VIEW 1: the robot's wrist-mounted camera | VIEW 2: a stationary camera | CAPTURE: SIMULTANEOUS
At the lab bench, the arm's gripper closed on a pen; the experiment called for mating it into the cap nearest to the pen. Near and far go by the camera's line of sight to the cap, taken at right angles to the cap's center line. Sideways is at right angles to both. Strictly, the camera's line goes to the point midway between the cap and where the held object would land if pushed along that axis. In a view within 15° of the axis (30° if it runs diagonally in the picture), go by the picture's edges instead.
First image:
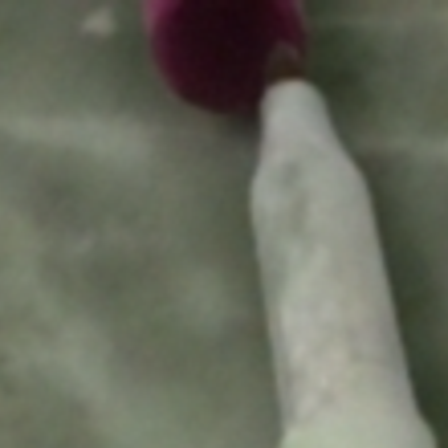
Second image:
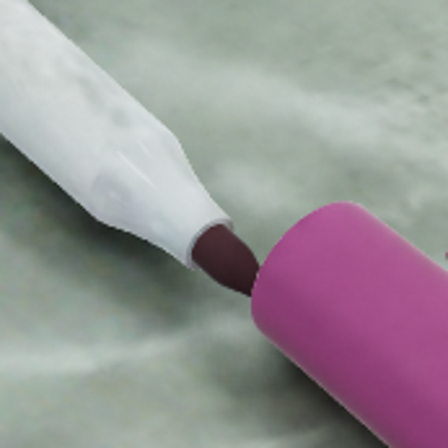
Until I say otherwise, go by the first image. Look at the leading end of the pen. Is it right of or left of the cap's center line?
right
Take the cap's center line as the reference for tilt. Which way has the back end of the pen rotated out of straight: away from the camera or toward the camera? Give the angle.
Toward the camera, 2°
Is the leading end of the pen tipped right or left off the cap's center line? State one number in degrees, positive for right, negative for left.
1
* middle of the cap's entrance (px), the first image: (230, 49)
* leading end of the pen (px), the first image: (282, 49)
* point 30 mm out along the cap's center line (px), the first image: (297, 399)
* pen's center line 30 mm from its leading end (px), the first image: (344, 390)
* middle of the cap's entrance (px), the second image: (311, 269)
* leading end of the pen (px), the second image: (262, 291)
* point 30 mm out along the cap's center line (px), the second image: (44, 49)
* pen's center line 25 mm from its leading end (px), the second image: (41, 92)
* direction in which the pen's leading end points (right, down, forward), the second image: [0.61, 0.57, -0.54]
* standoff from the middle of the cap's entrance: 0.09 cm
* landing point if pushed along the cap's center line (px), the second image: (271, 298)
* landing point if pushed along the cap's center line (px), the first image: (280, 39)
